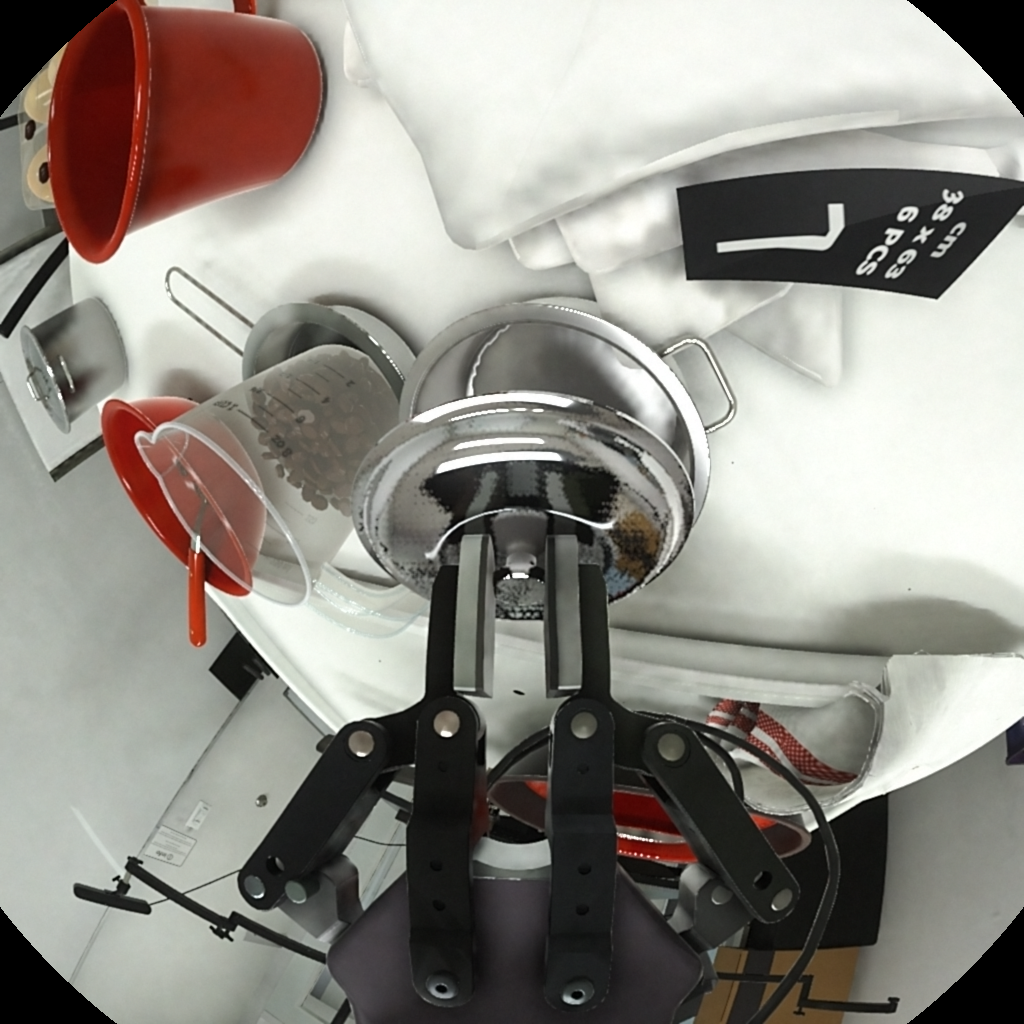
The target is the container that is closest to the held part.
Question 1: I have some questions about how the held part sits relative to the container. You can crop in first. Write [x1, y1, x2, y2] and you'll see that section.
[310, 100, 930, 720]
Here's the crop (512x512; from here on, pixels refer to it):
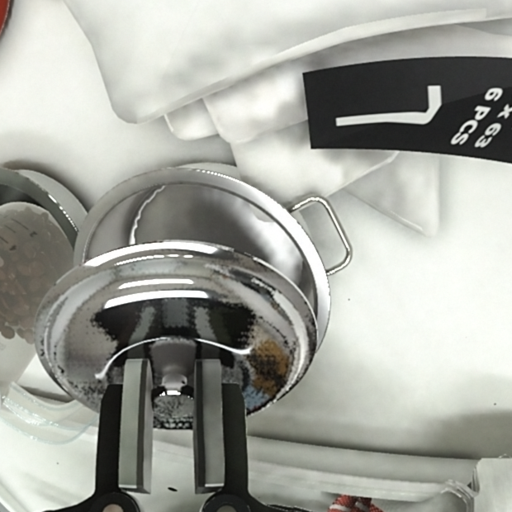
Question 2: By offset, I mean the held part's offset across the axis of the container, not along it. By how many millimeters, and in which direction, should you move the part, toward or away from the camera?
8 mm toward the camera
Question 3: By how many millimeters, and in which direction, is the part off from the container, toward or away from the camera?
8 mm away from the camera
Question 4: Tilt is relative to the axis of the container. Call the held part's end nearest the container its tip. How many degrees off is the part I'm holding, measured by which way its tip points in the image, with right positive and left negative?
-20.3°
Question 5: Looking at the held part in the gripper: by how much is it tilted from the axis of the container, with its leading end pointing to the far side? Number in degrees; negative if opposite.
-1.7
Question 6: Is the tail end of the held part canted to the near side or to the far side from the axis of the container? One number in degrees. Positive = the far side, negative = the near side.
1.7
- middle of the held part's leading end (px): [175, 359]
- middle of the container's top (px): [190, 303]
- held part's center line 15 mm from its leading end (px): [174, 396]
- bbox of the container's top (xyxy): [73, 168, 330, 397]
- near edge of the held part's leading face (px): [237, 248]
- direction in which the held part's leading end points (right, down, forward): [0.03, -0.76, 0.65]
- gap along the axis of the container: 21 mm
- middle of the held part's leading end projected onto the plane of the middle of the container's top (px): [193, 323]
